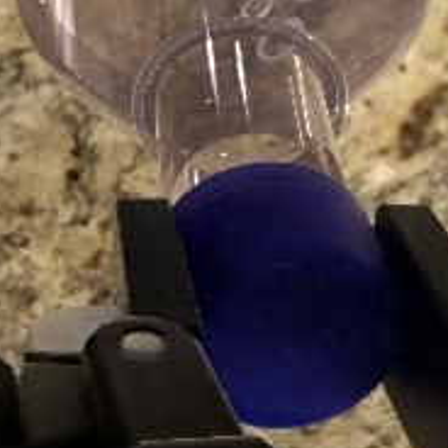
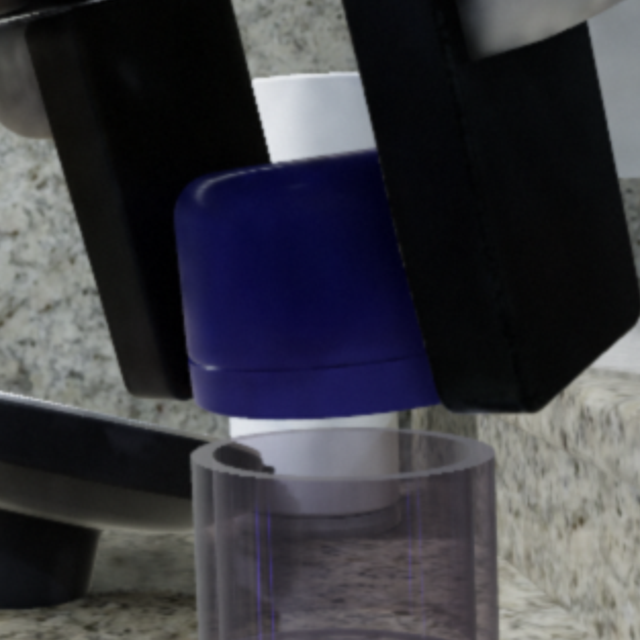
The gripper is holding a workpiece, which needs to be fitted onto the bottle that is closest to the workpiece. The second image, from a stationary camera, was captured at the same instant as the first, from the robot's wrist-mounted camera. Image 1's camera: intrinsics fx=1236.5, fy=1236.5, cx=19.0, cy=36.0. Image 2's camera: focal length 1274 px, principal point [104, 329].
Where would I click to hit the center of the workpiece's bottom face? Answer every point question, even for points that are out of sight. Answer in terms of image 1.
[262, 254]
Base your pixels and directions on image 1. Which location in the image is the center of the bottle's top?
[252, 196]
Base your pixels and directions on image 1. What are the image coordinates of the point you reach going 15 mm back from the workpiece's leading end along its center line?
[280, 326]
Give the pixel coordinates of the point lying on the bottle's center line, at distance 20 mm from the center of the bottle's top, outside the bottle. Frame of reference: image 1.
[267, 300]
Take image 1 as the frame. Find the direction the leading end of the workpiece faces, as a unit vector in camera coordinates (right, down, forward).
[0.02, -0.44, 0.90]
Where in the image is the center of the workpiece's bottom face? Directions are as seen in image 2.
[362, 380]
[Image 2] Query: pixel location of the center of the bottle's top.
[339, 451]
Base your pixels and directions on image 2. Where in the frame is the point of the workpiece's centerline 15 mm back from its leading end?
[341, 211]
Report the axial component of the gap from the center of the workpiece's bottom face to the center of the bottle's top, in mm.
5.3 mm
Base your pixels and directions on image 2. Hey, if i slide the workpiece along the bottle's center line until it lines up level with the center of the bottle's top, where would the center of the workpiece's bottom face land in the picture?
[364, 440]
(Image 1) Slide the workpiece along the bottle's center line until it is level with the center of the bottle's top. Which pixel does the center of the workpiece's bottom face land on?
[258, 228]
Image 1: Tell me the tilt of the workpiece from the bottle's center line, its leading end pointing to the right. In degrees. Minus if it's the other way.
-3
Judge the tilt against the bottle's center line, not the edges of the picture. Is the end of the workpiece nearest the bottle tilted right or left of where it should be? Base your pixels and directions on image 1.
left
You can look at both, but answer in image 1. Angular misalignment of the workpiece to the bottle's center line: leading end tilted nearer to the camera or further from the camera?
further
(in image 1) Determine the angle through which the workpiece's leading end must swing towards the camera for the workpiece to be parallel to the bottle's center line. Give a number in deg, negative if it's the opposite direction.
5
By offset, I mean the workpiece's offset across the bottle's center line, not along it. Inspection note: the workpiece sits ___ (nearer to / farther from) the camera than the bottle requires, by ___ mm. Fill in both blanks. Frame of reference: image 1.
Farther from, 5.8 mm
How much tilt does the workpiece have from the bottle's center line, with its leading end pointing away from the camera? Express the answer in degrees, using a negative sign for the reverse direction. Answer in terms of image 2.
4
